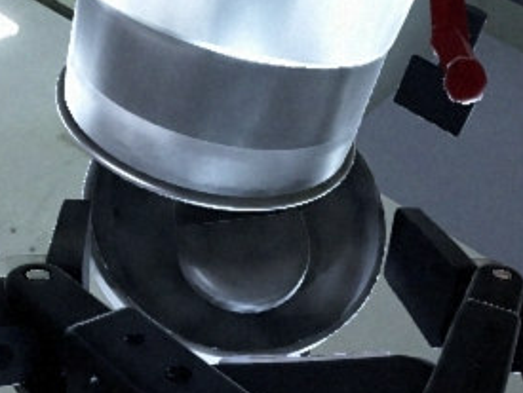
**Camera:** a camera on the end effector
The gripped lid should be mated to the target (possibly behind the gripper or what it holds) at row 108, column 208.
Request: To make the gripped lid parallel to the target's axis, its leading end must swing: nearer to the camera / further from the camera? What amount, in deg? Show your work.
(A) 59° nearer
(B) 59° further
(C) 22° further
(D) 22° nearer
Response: Leading end at [242, 203]
20 mm back along its center line: [227, 233]
If it were straight, that would be at [224, 253]
The difference has a component of 16.8 px further from the camera
At about 2.27 px/mm, that's 16.8 / 2.27 = 7.4 mm
Its rear end leans asin(7.4 / 20) = 22° that way, so its leading end points nearer to the camera
Answer: C
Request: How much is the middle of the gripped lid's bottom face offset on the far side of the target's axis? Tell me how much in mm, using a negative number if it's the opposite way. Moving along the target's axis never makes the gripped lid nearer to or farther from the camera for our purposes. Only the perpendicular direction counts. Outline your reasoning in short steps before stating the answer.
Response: Leading end at [242, 203], target at [208, 108]
Gap along the axis ≈ 19.2 mm
Pushed straight on, it lands at [261, 147]
Its miss has a component of 23.0 px nearer to the camera
Scale that way ≈ 2.01 px/mm
Offset = 23.0 / 2.01 = 11.4 mm
Answer: -11.4
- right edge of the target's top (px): [355, 152]
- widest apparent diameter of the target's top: 305 px
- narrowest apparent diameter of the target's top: 164 px
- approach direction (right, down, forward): [0.17, -0.82, -0.54]
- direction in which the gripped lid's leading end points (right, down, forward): [0.09, -0.57, -0.82]
